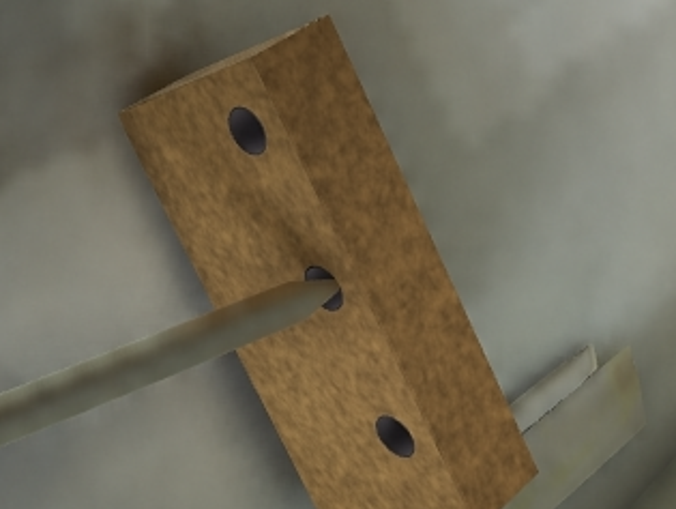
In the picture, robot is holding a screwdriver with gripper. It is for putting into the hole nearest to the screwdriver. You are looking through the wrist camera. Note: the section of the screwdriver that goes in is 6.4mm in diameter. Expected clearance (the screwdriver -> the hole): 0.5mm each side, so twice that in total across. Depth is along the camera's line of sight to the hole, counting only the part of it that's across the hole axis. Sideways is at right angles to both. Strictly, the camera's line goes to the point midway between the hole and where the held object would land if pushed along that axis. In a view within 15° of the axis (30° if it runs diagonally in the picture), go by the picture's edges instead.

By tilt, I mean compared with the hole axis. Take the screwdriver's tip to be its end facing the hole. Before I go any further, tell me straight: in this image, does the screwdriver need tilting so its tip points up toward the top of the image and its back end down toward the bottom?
Yes
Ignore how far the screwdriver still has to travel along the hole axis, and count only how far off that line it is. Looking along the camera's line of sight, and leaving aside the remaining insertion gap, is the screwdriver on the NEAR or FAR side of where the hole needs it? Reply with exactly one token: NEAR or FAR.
NEAR
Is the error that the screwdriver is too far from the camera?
No
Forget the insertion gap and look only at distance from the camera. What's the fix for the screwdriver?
Move it away from the camera.
